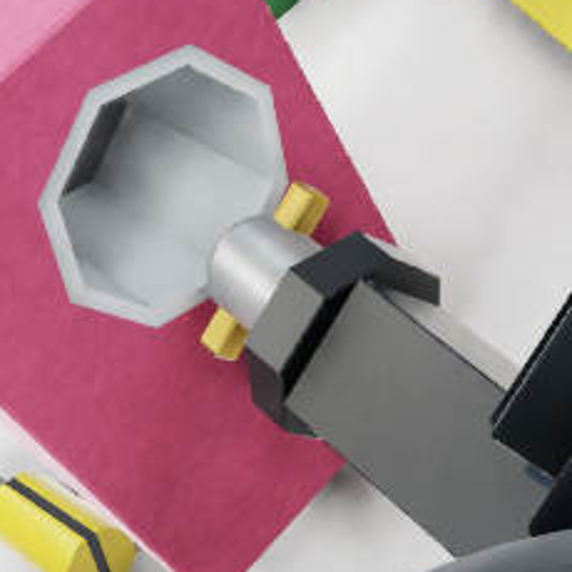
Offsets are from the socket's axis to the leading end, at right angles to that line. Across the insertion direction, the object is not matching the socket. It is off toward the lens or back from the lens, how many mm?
Back from the lens, 16 mm.

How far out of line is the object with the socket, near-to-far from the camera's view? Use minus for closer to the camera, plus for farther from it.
+16 mm

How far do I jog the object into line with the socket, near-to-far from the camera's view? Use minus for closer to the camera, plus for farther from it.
-16 mm

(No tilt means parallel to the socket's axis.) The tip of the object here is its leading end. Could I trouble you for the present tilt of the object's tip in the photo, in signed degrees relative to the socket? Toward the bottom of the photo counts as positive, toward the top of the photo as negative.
-7°

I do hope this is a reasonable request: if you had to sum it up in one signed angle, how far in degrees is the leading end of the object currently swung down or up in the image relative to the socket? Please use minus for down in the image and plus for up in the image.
+7°

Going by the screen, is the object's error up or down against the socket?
The error is down on the screen.

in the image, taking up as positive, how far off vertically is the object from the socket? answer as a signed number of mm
-3 mm

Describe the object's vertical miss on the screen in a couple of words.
Too far down

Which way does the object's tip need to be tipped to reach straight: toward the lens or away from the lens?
Away from the lens, by 5°.
